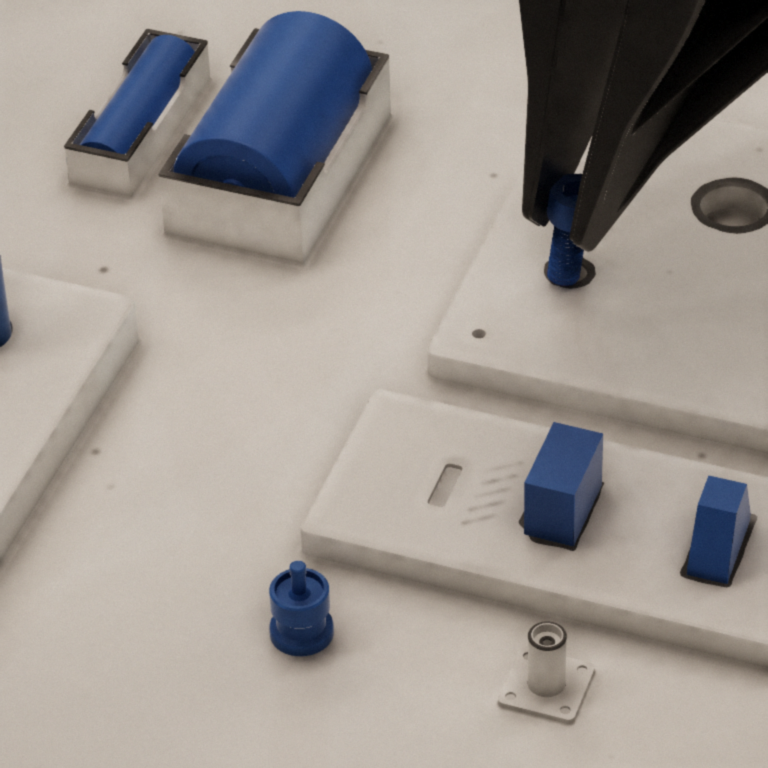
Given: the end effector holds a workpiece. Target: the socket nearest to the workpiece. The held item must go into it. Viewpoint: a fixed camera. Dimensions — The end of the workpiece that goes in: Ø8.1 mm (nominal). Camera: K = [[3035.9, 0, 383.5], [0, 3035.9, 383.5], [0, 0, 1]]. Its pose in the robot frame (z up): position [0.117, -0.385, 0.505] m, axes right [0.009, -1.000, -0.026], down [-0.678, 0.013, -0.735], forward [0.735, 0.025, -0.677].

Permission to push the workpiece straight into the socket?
Not yet. Tilt the workpiece's upper end 6 degrees left and 3 degrees farther from the camera, pivoting on its bottom. Move the workpiece 1.6 mm right and 3.3 mm farther from the camera. Then push it straight in.
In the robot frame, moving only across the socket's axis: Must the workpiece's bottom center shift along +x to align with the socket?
yes
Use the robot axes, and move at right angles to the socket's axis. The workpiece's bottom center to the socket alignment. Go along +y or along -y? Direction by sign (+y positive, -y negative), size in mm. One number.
-1.8
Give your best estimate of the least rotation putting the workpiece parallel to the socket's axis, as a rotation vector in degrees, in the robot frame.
[-5, 4, 0]
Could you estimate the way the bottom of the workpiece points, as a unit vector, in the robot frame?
[0.07, 0.09, -0.99]
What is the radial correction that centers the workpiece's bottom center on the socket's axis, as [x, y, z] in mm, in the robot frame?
[3.2, -1.8, 0.0]
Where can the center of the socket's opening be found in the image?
(569, 271)
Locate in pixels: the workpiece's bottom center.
(563, 276)
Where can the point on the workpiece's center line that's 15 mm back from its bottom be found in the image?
(569, 232)
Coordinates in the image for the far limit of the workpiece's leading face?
(563, 265)
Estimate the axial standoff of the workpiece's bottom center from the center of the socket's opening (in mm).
1.1
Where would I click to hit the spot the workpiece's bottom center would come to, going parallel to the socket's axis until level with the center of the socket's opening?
(563, 279)
